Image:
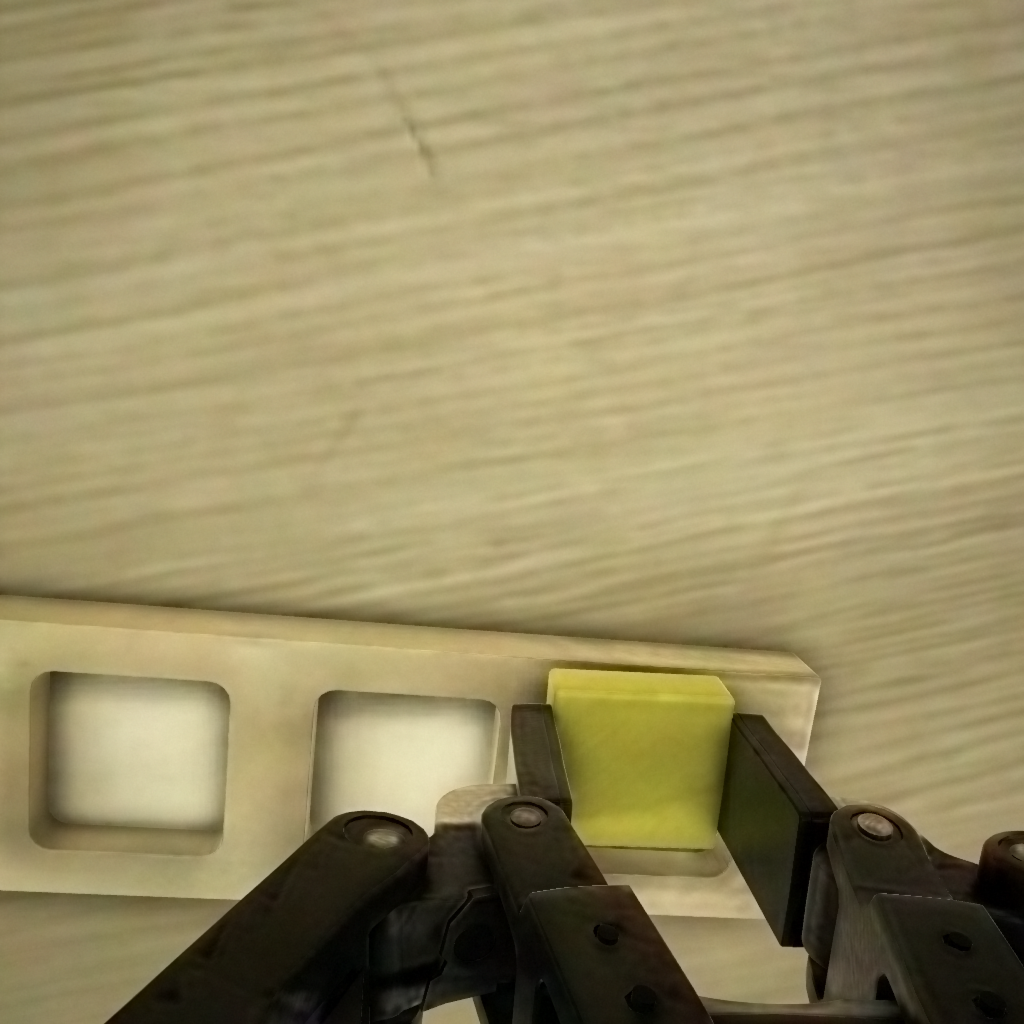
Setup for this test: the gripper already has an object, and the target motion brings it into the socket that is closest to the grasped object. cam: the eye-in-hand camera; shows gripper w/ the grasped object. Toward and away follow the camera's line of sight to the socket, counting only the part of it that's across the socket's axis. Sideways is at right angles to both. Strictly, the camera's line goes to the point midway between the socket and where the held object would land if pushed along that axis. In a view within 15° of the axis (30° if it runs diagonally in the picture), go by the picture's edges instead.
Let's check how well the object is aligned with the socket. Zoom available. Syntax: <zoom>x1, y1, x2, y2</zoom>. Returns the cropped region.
<zoom>360, 430, 910, 980</zoom>
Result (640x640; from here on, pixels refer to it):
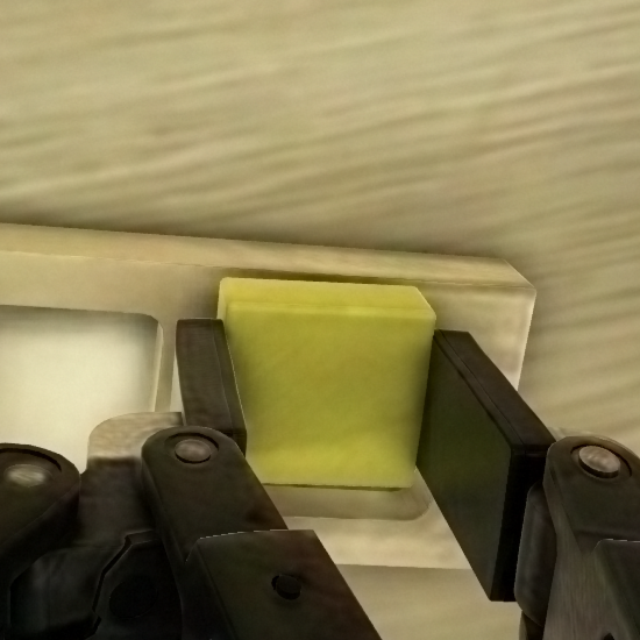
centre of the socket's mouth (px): (345, 424)
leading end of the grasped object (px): (310, 365)
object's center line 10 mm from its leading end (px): (322, 396)
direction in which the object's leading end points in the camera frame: [-0.06, -0.21, 0.97]

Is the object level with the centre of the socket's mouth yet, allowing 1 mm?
no
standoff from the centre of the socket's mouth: 7.8 mm

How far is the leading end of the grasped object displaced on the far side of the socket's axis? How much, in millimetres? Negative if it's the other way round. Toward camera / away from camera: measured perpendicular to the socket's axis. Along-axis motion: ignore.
-17.3

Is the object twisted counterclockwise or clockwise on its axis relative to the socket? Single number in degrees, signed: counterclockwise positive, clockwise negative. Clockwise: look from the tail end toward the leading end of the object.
2.1

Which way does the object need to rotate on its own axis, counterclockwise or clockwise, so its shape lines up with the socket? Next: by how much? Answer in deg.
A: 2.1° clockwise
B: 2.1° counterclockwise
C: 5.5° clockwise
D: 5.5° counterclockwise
A

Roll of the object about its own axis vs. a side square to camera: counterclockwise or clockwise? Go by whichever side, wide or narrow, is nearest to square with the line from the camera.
clockwise

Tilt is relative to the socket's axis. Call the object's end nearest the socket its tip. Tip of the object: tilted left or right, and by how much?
Right by 1.8°

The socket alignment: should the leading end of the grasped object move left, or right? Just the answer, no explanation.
right
